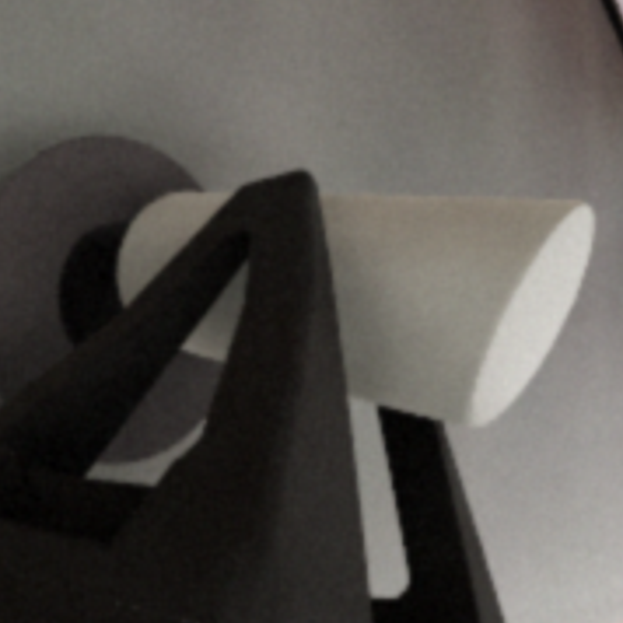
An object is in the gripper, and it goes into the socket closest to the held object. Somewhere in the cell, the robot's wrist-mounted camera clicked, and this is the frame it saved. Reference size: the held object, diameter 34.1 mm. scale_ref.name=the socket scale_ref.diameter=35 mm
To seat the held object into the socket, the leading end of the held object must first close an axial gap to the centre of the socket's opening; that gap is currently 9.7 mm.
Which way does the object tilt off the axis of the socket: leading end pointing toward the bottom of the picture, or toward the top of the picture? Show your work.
Leading end at (179, 268)
50 mm back along its center line: (356, 294)
If it were straight, that would be at (365, 243)
The difference has a component of 50.1 px toward the bottom of the picture
At about 5.82 px/mm, that's 50.1 / 5.82 = 8.6 mm
Its tail end leans asin(8.6 / 50) = 10° that way, so its leading end points toward the top of the picture
Final answer: Up

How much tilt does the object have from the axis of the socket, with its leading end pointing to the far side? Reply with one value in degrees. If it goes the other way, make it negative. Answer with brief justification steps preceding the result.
If it were straight, the object would be seen about 40° from end-on
It's seen about 37° from end-on
Its tail end leans 40 - 37 = 3° to the near side, so its leading end points to the far side
Final answer: 3

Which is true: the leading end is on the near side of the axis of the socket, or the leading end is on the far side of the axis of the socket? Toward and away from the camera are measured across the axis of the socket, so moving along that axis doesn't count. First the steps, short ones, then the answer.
Leading end at (179, 268), socket at (125, 298)
Gap along the axis ≈ 9.7 mm
Pushed straight in, it lands at (153, 272)
Its miss has a component of 30.3 px to the far side
Scale that way ≈ 3.49 px/mm
Offset = 30.3 / 3.49 = 8.7 mm
Final answer: Far side
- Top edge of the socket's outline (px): (117, 220)
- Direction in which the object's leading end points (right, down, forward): [-0.67, -0.06, 0.74]
